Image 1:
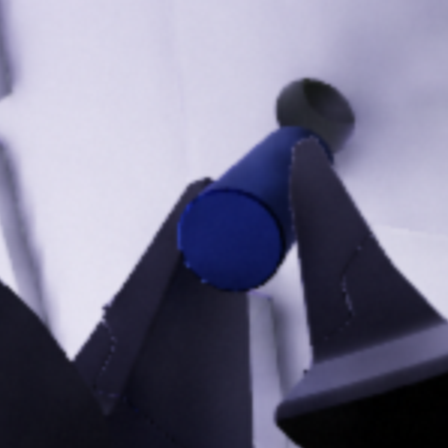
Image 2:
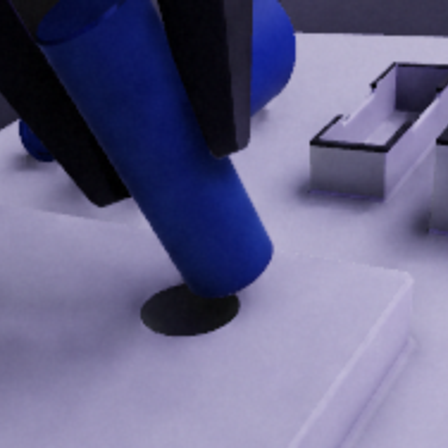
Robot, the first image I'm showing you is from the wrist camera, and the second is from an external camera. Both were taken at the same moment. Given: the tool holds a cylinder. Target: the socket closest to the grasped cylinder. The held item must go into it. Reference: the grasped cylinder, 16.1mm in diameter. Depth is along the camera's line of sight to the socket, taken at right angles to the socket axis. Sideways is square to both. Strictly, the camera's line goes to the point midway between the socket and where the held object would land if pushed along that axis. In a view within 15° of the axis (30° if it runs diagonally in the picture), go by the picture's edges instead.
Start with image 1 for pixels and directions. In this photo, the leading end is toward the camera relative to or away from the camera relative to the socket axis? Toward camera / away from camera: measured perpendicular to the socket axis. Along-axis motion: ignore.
Away
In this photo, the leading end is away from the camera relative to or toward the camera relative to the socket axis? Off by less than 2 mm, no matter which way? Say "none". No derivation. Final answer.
Away
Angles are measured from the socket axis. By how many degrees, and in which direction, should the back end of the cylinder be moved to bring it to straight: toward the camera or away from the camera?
22°, away from the camera
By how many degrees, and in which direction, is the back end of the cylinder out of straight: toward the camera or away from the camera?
22°, toward the camera
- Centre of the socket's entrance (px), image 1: (314, 117)
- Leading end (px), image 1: (294, 164)
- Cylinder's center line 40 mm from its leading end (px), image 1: (245, 223)
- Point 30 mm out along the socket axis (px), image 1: (246, 196)
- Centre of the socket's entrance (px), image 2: (189, 308)
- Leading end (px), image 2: (230, 265)
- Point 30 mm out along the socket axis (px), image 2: (169, 135)
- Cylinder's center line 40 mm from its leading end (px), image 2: (117, 63)
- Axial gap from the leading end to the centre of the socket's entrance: 3.7 mm
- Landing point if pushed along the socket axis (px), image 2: (231, 284)
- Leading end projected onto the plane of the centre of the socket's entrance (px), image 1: (302, 156)
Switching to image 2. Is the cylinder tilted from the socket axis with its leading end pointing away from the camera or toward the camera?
Away
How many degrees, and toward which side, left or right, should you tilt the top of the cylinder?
20 degrees, right
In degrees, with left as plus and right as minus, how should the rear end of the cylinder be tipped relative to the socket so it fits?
-20°
